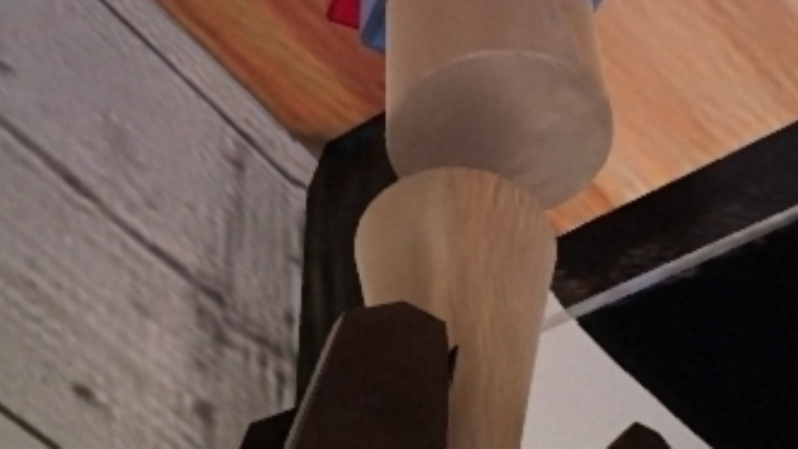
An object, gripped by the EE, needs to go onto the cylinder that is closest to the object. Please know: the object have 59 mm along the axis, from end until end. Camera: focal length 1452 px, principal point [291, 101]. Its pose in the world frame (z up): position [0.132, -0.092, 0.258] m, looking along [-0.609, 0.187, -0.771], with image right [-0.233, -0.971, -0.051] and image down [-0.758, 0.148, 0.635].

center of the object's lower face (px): [454, 247]
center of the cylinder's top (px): [499, 141]
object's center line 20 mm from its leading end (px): [455, 358]
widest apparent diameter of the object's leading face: 201 px
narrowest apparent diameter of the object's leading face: 159 px
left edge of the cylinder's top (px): [384, 149]
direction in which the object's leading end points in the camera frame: [0.09, -0.53, 0.85]
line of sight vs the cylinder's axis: 41 degrees
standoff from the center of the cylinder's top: 16 mm
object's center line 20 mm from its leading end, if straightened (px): [461, 375]
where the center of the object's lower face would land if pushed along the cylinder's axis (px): [450, 159]
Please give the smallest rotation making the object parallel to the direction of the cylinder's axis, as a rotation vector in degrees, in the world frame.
[1, -8, 0]
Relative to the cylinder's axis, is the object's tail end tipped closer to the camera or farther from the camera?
closer
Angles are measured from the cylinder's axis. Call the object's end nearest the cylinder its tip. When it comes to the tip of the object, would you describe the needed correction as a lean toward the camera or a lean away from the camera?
Toward
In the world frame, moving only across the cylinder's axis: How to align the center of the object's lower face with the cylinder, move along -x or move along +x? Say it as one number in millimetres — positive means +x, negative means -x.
+2
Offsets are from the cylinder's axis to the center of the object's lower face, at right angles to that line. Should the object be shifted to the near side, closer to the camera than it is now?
Yes
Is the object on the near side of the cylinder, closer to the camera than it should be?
No
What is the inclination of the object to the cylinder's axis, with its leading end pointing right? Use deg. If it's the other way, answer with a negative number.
+1
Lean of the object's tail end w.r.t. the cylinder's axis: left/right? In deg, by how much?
1 degree left
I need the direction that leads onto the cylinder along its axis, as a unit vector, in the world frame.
[0.00, 0.00, -1.00]
